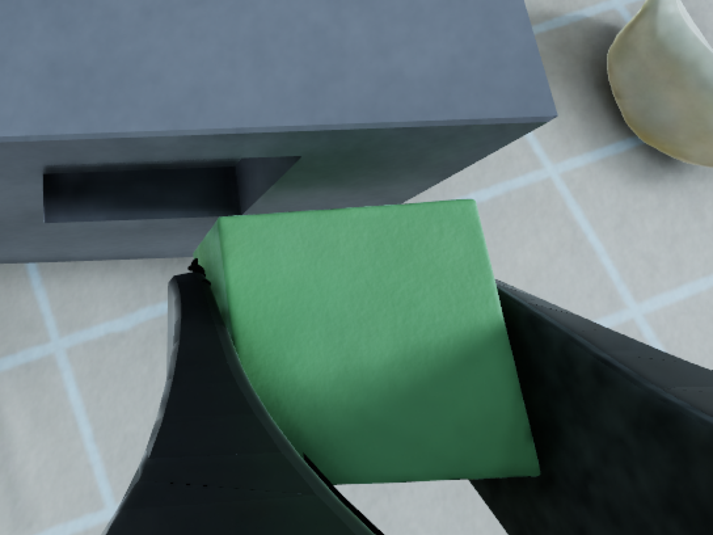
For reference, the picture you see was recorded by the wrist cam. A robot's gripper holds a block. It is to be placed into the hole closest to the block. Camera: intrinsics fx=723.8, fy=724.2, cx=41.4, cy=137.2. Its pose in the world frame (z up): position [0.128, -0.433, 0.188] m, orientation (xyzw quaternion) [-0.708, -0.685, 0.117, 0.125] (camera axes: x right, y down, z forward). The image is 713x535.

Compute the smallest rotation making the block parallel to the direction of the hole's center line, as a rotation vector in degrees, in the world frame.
[0, -2, -1]

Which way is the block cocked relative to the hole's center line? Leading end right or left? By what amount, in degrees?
0°

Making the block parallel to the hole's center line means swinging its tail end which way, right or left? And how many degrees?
0°

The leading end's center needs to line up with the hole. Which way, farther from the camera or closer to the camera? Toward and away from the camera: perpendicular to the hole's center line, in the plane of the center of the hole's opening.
farther

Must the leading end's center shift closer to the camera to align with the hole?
no

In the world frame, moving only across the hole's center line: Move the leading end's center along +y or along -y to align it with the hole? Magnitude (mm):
-y, 22 mm

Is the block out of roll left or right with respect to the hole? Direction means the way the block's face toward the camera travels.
left

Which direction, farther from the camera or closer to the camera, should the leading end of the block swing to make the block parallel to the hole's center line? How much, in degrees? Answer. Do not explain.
farther, 2°

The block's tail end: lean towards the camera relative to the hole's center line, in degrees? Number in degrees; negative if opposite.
-2

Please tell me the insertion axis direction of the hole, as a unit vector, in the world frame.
[-1.00, 0.00, 0.00]

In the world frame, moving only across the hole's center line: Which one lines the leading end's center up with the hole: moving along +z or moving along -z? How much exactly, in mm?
-z, 11 mm

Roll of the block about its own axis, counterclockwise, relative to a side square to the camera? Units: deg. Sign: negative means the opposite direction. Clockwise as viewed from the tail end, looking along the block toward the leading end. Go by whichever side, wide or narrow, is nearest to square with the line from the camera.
-15

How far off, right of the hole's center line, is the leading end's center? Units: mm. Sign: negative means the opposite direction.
25

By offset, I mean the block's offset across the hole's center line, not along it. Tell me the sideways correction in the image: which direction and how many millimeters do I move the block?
Left, 25 mm

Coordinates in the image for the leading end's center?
(313, 228)

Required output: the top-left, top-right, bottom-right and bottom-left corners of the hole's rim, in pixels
(40, 165), (303, 155), (241, 216), (43, 223)

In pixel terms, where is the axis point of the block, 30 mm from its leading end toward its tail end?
(347, 433)

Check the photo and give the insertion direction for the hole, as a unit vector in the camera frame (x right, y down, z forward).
[-0.03, -0.94, 0.34]

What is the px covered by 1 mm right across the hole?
5.7

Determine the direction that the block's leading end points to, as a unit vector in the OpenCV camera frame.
[-0.05, -0.95, 0.30]

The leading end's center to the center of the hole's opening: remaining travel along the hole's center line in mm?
9 mm

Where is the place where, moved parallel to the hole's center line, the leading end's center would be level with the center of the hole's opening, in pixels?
(304, 171)

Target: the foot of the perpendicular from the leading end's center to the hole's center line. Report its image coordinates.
(159, 246)
